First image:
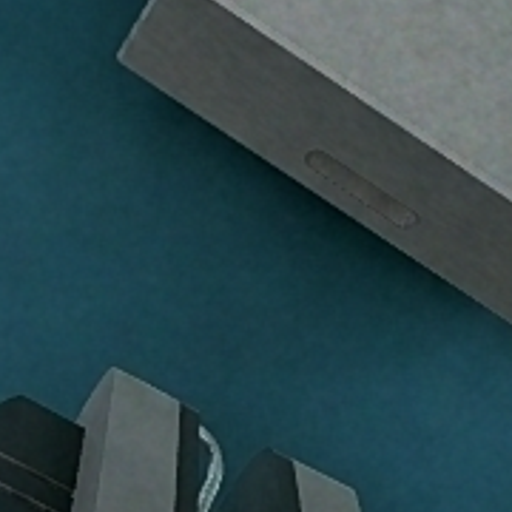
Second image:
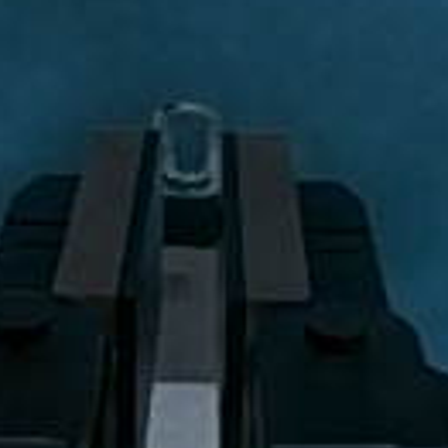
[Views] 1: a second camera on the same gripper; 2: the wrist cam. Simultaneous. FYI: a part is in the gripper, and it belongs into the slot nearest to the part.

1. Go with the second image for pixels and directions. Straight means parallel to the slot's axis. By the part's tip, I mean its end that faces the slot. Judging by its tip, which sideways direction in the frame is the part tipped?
Right

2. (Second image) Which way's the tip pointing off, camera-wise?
Away from the camera.

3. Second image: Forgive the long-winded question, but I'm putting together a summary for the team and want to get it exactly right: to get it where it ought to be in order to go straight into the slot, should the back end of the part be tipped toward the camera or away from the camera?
Away

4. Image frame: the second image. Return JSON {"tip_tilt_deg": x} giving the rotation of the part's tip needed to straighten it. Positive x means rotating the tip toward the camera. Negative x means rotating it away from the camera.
{"tip_tilt_deg": 12}

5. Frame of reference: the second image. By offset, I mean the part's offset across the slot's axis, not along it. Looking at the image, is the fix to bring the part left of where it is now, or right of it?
The fix is to bring it left.

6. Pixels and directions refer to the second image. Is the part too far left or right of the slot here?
right

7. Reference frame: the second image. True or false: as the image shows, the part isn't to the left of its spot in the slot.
True
